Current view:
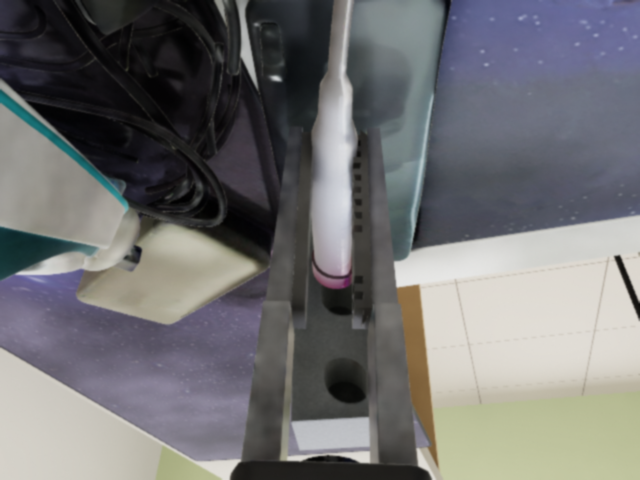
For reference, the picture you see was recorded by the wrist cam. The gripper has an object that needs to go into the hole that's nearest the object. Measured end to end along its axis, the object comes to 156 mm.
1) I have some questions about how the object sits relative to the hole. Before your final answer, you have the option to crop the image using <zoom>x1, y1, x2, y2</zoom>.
<zoom>240, 120, 450, 330</zoom>
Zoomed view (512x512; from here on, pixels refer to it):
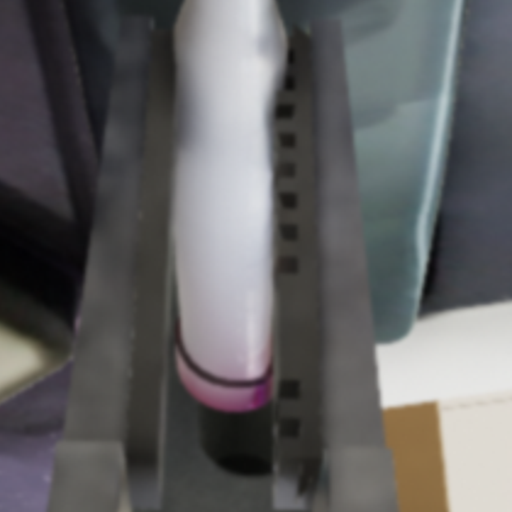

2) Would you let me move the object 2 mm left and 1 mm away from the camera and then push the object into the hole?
Not yet. That move goes the wrong way. Swing the object's back end 3.7 degrees left, pivoting on its leading end. Move the object 2 mm right and 1 mm away from the camera. Then guide it straight in.

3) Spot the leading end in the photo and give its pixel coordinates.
(226, 370)

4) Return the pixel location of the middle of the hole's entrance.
(244, 430)

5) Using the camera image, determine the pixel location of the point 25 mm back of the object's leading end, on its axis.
(230, 260)

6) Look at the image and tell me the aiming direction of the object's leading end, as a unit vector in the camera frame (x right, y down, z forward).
[0.00, 0.63, 0.77]

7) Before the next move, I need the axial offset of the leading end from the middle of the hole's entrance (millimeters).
19

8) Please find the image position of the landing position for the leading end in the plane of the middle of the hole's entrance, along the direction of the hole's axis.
(231, 439)

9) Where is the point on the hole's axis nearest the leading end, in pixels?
(240, 361)
